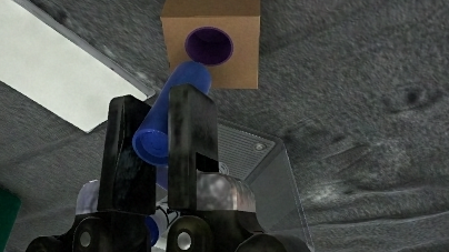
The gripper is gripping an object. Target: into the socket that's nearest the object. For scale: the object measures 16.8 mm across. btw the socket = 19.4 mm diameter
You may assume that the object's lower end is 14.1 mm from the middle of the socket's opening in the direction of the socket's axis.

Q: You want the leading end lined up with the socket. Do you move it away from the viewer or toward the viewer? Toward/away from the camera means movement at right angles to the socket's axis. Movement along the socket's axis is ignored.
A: Toward

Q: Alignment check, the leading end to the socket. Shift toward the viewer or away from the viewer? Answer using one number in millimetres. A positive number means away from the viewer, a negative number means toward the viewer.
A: -6.9

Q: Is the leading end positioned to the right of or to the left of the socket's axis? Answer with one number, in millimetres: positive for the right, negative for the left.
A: -4.6

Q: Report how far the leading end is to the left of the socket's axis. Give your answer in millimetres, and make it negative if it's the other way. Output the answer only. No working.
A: 4.6

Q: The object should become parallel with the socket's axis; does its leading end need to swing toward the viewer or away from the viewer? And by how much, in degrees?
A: 9.3 degrees toward

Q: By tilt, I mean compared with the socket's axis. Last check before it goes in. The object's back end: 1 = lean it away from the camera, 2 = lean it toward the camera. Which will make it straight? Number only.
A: 1

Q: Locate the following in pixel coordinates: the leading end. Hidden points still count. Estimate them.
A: (192, 78)

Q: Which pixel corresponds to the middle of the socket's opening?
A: (209, 47)

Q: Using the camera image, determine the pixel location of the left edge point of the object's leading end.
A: (173, 73)

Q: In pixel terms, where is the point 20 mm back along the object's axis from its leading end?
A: (178, 105)

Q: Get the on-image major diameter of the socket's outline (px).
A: 45

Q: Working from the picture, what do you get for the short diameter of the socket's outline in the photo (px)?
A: 36

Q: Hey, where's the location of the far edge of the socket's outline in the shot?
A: (205, 64)

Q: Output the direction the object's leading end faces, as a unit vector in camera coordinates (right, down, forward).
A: [0.26, -0.55, 0.80]

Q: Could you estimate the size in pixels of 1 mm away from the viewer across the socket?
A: 1.9

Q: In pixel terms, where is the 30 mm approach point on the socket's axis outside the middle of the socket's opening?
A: (201, 95)

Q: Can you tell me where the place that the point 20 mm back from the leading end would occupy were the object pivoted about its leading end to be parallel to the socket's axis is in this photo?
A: (185, 113)
